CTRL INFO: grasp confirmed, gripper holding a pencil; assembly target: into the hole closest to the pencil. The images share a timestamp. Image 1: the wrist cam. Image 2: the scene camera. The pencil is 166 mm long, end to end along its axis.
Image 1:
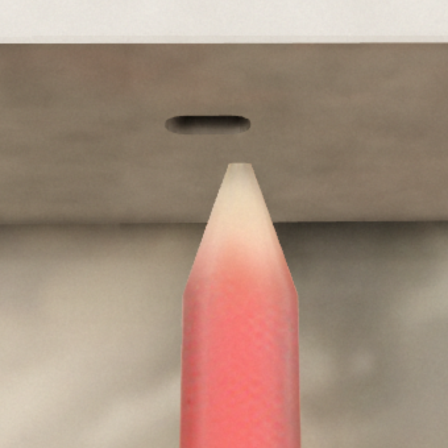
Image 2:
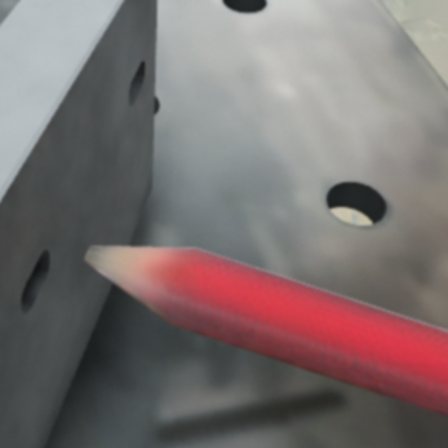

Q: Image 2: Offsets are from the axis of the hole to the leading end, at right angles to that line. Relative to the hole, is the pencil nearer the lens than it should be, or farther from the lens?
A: Nearer

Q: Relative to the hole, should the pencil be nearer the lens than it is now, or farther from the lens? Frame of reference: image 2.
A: Farther

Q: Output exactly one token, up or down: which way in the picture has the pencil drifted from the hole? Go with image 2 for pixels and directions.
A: up

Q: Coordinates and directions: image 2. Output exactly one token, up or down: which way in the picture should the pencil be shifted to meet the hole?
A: down

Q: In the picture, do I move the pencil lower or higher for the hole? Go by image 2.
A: Move it lower in the picture.

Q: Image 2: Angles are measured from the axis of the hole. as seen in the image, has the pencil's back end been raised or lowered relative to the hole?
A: it's been lowered.

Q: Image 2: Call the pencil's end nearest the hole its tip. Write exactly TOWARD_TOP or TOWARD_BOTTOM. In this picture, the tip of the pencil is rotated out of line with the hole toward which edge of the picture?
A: TOWARD_TOP

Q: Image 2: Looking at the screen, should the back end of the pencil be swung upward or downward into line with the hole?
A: upward

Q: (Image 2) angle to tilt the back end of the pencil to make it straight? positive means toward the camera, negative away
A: +5°

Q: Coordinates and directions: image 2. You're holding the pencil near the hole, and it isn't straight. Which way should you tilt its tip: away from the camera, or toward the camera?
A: away

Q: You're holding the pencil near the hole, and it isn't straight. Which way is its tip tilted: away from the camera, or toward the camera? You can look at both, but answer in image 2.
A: toward
